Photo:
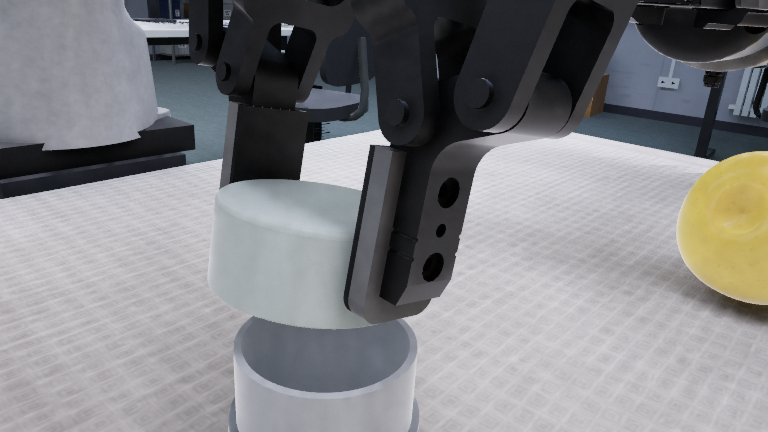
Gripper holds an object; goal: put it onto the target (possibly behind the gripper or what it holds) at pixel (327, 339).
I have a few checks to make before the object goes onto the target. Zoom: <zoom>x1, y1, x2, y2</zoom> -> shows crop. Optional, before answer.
<zoom>140, 52, 520, 432</zoom>
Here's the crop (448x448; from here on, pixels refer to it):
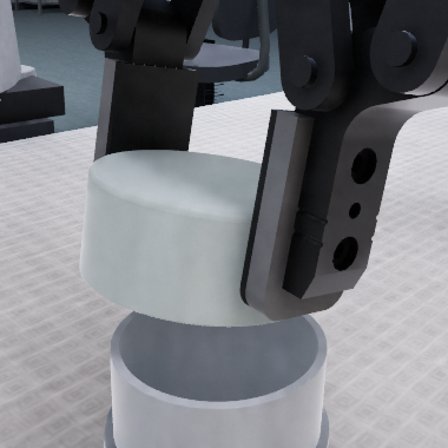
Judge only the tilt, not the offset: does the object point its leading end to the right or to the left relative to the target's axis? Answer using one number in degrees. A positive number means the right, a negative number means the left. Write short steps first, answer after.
Leading end at [200, 274]
20 mm back along its center line: [212, 187]
If it were straight, that would be at [201, 189]
The difference has a component of 11.5 px to the right
At about 4.72 px/mm, that's 11.5 / 4.72 = 2.4 mm
Its tail end leans asin(2.4 / 20) = 7° that way, so its leading end points to the left
Answer: -7
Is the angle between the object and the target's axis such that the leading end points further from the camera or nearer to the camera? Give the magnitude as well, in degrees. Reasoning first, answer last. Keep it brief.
If it were straight, the object would be seen about 62° from end-on
It's seen about 68° from end-on
Its tail end leans 68 - 62 = 6° further from the camera, so its leading end points nearer to the camera
Answer: nearer, 6°
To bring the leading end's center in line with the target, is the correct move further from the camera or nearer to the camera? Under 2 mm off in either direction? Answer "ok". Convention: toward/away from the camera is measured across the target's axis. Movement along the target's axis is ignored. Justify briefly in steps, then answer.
Leading end at [200, 274], target at [220, 338]
Gap along the axis ≈ 8.6 mm
Pushed straight on, it lands at [200, 307]
Its miss has a component of 30.8 px further from the camera
Scale that way ≈ 2.44 px/mm
Offset = 30.8 / 2.44 = 12.6 mm
Answer: nearer
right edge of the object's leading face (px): [313, 287]
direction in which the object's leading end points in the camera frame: [-0.16, 0.96, 0.24]
